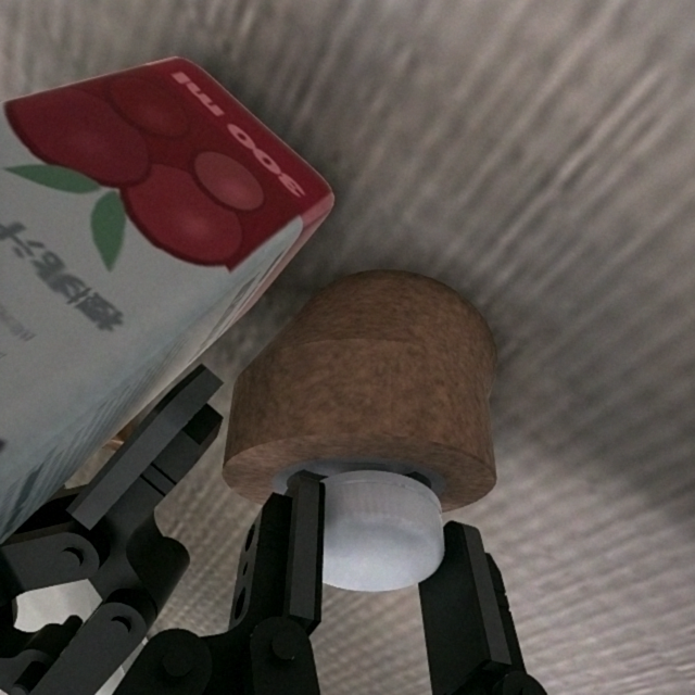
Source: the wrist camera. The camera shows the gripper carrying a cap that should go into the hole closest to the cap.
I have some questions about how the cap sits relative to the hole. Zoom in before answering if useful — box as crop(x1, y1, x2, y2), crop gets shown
crop(230, 350, 570, 690)
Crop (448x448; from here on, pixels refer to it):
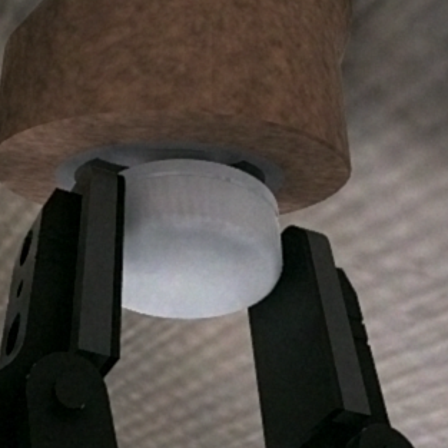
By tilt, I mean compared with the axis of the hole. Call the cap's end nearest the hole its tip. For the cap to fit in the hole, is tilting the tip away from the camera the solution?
No
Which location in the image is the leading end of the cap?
(182,212)
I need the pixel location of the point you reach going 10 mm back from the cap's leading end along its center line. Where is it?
(182,257)
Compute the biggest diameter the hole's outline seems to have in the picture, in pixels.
192 px
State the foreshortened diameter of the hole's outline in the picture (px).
58 px
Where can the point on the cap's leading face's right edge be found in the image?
(277,214)
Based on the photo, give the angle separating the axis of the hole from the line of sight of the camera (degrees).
73°
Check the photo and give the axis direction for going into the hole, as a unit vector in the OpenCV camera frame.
[0.02, -0.86, 0.50]
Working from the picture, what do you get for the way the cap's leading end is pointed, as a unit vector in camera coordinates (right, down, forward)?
[0.03, -0.68, 0.73]
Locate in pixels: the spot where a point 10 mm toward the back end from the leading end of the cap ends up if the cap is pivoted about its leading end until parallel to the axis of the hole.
(182,263)
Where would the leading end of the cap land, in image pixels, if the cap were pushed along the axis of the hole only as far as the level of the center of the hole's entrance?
(182,179)
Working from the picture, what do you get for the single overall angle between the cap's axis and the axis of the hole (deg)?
17°
